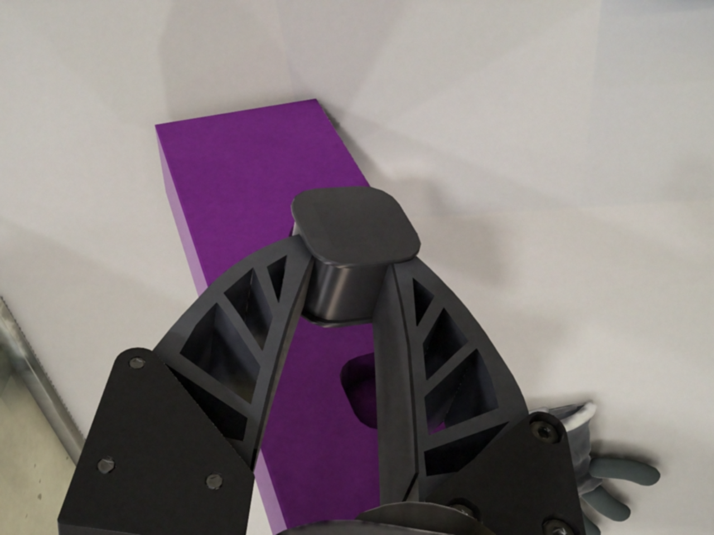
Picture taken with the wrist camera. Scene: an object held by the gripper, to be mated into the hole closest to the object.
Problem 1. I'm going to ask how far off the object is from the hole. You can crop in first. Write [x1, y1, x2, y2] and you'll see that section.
[150, 125, 560, 535]
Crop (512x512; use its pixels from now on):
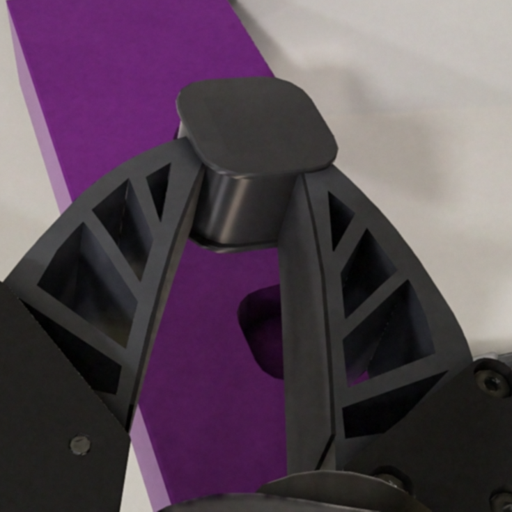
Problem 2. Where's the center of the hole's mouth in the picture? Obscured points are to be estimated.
(302, 326)
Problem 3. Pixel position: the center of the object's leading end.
(236, 204)
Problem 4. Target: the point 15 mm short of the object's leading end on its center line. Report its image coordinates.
(251, 146)
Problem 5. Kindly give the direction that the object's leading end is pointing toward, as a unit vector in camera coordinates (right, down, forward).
[-0.20, 0.73, 0.65]
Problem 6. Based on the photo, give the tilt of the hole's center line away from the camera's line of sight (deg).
39
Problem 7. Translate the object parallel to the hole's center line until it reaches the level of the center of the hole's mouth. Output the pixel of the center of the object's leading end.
(232, 348)
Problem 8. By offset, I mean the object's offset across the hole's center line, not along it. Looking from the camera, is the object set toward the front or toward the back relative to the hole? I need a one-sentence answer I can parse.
It is set toward the front.
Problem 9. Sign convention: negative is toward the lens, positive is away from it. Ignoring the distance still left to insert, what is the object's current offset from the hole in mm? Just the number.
-7.8
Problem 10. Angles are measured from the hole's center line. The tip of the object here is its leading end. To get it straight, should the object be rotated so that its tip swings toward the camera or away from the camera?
Away from the camera
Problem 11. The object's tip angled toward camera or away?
toward
